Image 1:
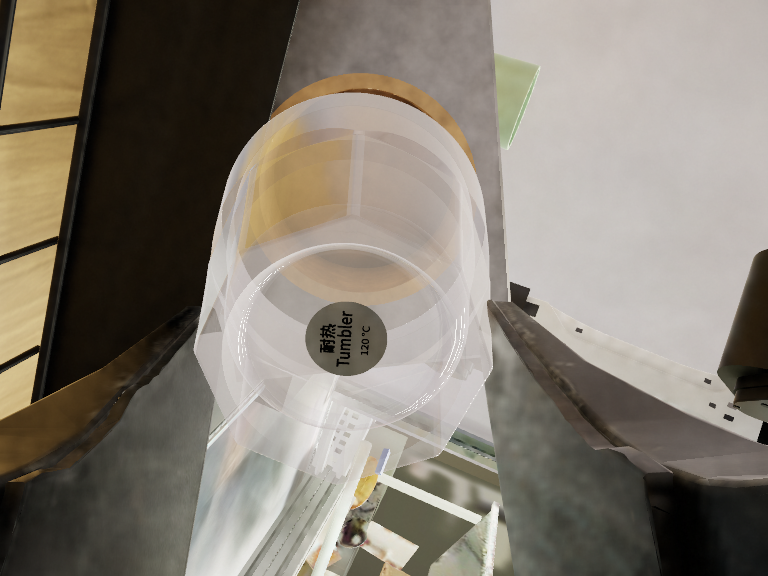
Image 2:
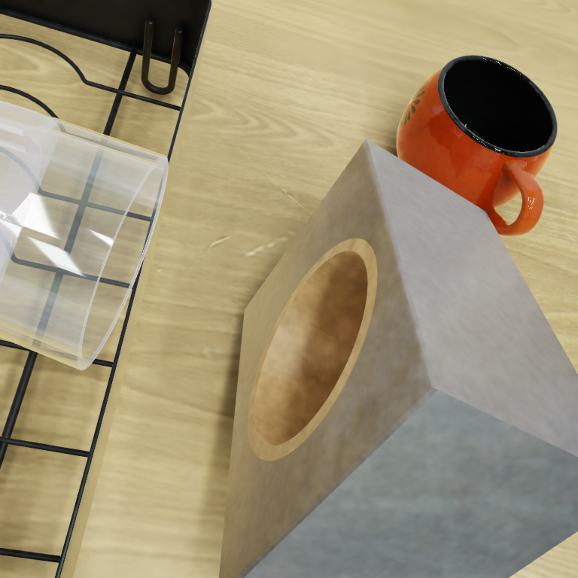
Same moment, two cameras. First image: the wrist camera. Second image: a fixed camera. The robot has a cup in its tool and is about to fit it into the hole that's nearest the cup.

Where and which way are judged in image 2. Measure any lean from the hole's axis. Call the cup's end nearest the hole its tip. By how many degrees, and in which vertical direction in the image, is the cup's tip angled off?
5° up

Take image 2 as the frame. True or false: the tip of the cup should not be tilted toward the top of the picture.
True

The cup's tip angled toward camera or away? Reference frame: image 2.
away

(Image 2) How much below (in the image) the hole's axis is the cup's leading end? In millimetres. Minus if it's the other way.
1
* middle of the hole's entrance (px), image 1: x=361, y=193
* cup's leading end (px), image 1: x=353, y=226
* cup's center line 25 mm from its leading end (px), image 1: x=351, y=260
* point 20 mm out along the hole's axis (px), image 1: x=360, y=201
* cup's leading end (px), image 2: x=121, y=260
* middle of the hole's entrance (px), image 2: x=305, y=344
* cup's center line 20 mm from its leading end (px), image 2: x=50, y=234
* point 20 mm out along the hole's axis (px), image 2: x=250, y=318
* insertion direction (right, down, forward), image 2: [0.85, 0.43, 0.30]
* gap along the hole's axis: 61 mm
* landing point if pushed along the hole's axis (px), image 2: x=304, y=347
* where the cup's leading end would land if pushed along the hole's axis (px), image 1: x=359, y=195
